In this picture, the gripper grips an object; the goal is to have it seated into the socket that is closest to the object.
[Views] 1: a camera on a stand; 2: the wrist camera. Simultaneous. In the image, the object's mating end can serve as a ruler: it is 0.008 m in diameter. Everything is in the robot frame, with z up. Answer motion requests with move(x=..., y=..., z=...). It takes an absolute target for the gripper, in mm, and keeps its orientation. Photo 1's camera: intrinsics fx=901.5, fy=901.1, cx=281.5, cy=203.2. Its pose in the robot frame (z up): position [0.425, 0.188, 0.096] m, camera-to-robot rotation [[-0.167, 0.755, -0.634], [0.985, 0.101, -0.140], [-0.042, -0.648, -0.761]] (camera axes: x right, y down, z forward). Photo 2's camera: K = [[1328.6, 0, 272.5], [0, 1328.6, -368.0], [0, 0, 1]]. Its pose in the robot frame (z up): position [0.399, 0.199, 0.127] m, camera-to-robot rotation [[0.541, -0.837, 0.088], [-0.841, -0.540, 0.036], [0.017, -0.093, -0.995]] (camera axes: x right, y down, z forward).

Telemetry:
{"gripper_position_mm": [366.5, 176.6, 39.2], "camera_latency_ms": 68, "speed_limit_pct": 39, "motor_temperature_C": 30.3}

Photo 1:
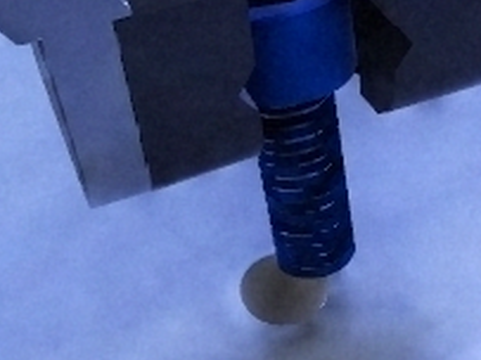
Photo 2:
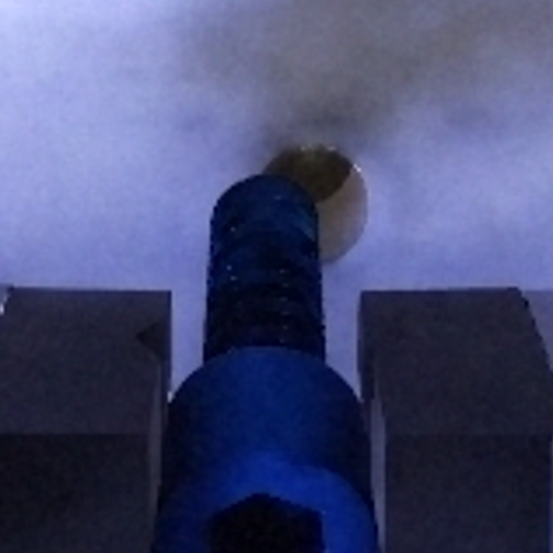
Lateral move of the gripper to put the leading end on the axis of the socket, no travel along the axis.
move(x=368.2, y=173.4, z=39.2)
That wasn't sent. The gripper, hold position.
move(x=366.5, y=176.6, z=39.2)
